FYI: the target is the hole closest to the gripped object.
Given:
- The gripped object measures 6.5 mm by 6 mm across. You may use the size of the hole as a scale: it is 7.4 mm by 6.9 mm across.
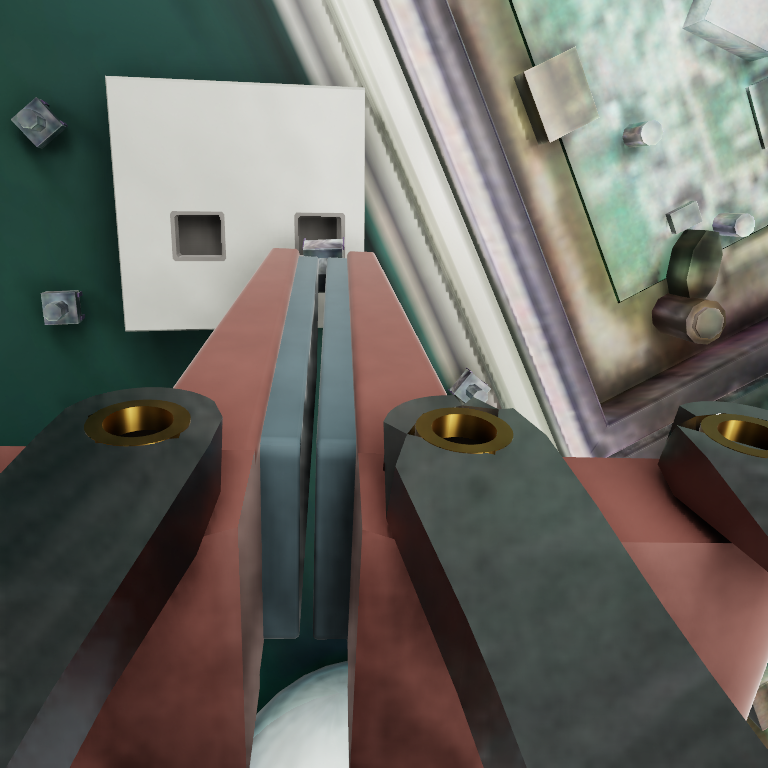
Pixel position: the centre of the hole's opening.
(320, 237)
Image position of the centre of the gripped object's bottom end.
(325, 252)
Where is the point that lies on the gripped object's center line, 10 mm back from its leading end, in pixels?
(322, 281)
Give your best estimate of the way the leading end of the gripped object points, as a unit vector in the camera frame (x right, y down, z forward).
[-0.02, -0.59, 0.81]
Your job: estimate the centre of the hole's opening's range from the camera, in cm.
12.3 cm
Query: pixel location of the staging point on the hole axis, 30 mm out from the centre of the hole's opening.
(343, 245)
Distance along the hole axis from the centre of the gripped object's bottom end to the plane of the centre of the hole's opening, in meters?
Hard to tell when looking along the axis: about 0.0000 to 0.0120 m. A look from the side would settle it.
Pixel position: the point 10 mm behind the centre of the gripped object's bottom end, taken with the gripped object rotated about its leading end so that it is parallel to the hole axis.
(332, 256)
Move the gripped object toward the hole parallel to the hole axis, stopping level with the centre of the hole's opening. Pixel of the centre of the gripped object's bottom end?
(320, 250)
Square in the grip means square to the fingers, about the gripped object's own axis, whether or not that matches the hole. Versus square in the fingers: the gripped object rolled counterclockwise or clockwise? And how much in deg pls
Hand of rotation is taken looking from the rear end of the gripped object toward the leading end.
counterclockwise, 5°
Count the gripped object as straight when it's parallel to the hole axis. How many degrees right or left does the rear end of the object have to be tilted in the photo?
9° right.
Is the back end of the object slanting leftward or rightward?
It slants leftward.
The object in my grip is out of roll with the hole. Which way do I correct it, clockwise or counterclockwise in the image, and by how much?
Clockwise, by 4°.
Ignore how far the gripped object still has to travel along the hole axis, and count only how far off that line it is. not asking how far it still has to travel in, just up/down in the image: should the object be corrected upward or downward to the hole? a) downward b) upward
b
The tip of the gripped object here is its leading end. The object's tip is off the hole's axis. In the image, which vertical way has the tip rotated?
Up
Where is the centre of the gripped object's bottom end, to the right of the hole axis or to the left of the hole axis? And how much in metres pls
0.0000 m
